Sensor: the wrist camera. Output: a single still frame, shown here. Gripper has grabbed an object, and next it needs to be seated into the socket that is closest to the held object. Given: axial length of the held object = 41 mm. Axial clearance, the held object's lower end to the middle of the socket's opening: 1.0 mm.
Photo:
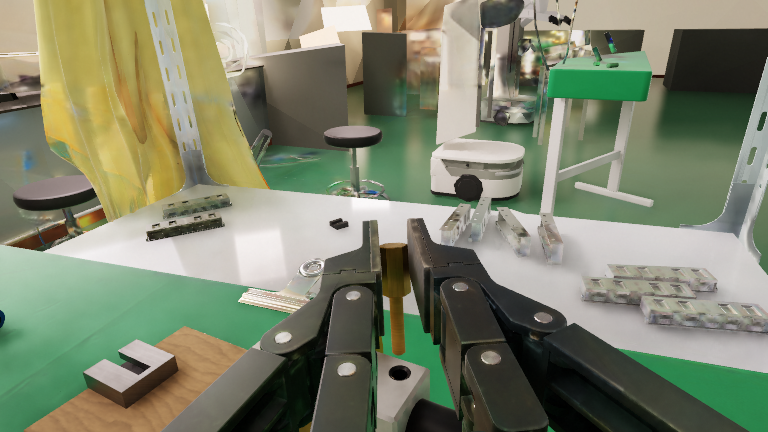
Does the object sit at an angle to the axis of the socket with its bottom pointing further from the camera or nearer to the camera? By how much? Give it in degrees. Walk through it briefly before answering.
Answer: If it were straight, the object would be seen about 51° from end-on
It's seen about 66° from end-on
Its back end leans 66 - 51 = 15° further from the camera, so its bottom points nearer to the camera
Answer: 15° nearer

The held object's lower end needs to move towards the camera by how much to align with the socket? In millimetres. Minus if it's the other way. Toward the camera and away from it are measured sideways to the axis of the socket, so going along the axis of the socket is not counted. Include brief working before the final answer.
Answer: Bottom at [398, 353], socket at [399, 372]
Gap along the axis ≈ 1.0 mm
Pushed straight in, it lands at [399, 355]
Its miss has a component of 17.0 px further from the camera
Scale that way ≈ 1.85 px/mm
Offset = 17.0 / 1.85 = 9.2 mm
Answer: 9.2
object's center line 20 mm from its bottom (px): [396, 301]
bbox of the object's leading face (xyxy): [392, 350, 405, 356]
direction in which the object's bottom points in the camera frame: [0.05, 0.99, 0.12]
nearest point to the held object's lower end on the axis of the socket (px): [399, 370]
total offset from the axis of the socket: 9.2 mm
